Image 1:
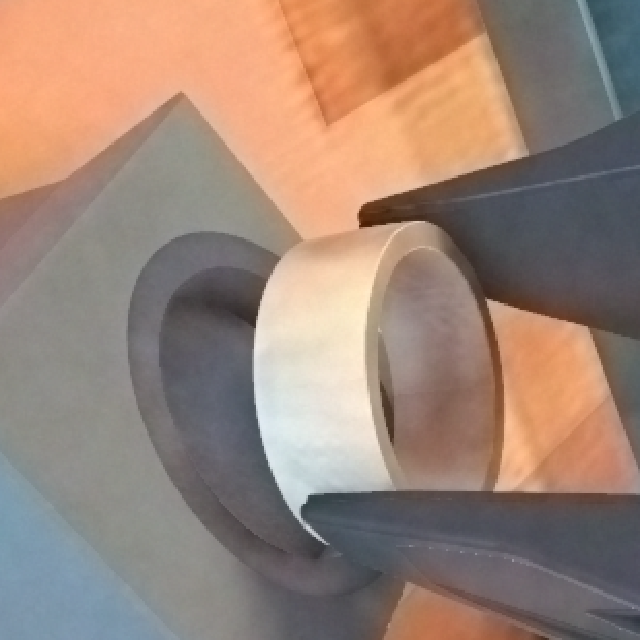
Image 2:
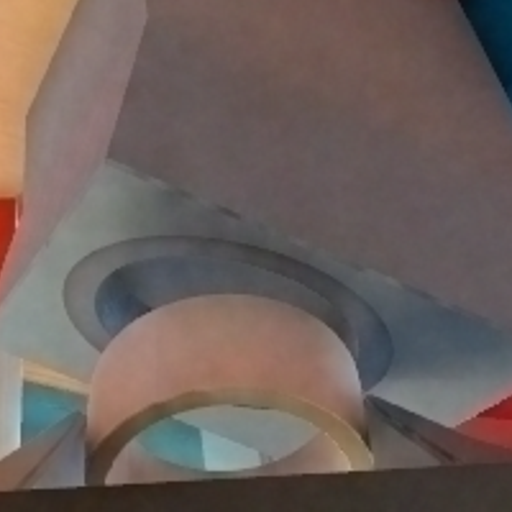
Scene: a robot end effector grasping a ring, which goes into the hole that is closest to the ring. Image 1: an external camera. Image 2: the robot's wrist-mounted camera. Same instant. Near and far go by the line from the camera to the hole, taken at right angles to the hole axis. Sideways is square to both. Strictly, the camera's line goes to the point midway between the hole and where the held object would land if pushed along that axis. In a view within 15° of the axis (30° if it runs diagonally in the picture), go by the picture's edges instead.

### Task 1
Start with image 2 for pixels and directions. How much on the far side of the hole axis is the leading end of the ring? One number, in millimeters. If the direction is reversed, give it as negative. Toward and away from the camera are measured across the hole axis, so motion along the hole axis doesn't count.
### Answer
-0.8
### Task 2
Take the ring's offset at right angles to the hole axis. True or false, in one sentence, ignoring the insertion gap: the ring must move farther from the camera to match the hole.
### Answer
True, it must move farther from the camera.
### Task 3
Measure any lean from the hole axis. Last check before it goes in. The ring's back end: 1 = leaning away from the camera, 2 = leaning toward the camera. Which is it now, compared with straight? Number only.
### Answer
2
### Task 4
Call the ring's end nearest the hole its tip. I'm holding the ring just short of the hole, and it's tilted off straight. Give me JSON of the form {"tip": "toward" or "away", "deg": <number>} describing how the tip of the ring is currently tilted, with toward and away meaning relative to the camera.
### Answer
{"tip": "away", "deg": 17}
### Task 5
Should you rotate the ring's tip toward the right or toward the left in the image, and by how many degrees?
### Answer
Toward the right, 10°
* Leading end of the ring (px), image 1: [335, 394]
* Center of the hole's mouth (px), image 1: [278, 410]
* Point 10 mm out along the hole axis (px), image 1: [333, 379]
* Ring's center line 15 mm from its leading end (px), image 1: [440, 381]
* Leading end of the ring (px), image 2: [224, 393]
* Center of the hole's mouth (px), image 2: [223, 330]
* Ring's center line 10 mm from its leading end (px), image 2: [227, 457]
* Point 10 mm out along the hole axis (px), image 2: [212, 396]
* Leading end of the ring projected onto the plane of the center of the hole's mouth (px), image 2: [234, 330]
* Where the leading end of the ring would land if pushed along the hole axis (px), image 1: [282, 423]
